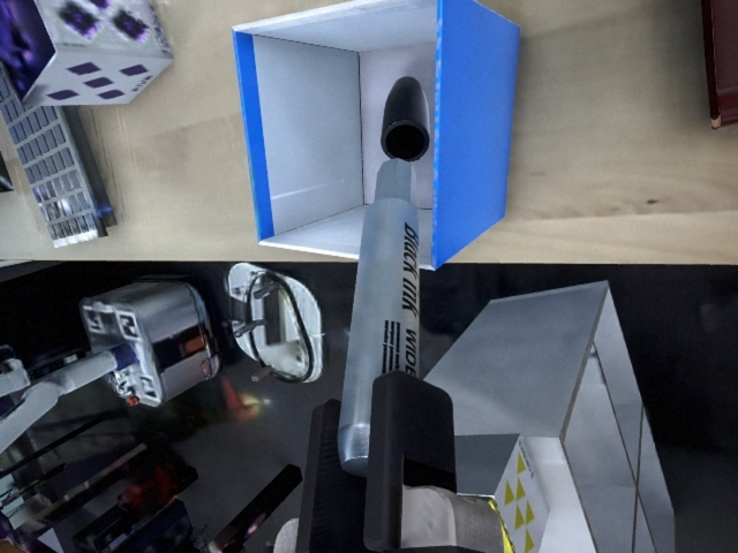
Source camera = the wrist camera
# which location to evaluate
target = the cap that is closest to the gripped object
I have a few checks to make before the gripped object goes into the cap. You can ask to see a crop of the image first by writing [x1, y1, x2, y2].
[310, 120, 490, 300]
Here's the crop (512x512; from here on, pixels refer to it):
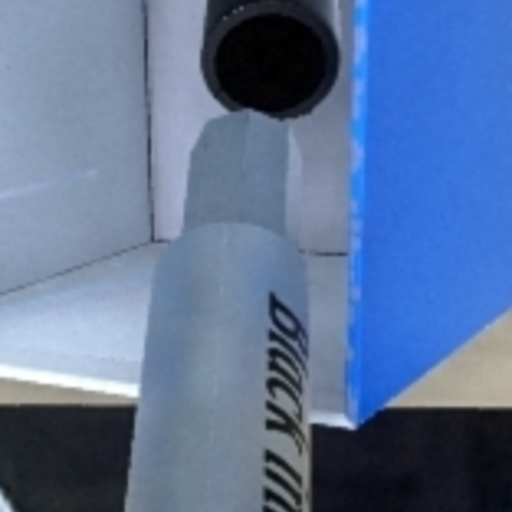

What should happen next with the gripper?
Move the gripped object 3 mm right. Then slide it straight in.

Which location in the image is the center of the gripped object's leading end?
x=246, y=155

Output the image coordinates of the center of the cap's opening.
x=270, y=64

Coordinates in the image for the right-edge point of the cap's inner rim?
x=327, y=66

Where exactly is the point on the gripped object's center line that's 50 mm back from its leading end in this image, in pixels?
x=231, y=405

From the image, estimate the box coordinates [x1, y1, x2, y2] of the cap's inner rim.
[214, 14, 326, 112]

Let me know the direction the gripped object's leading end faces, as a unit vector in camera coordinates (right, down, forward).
[0.08, -0.76, 0.64]

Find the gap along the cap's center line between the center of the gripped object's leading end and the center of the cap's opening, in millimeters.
23 mm

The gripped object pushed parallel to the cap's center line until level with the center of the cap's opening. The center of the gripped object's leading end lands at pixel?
x=251, y=67

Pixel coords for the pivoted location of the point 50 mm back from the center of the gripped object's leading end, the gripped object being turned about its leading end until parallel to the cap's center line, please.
x=231, y=406

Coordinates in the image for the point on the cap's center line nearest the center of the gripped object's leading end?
x=266, y=152
